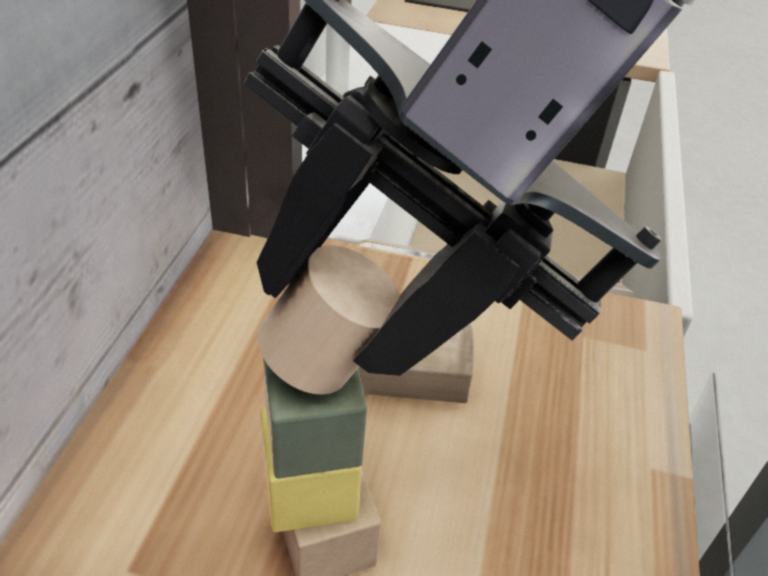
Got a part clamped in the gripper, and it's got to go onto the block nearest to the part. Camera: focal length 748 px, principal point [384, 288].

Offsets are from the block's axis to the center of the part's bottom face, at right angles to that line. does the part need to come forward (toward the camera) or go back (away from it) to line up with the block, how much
forward, 1.5 mm
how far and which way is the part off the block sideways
2.6 mm left
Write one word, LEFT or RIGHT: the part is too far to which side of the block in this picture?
LEFT
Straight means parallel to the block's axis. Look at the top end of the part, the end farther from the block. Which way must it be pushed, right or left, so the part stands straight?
Left
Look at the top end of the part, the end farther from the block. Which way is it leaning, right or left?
Right
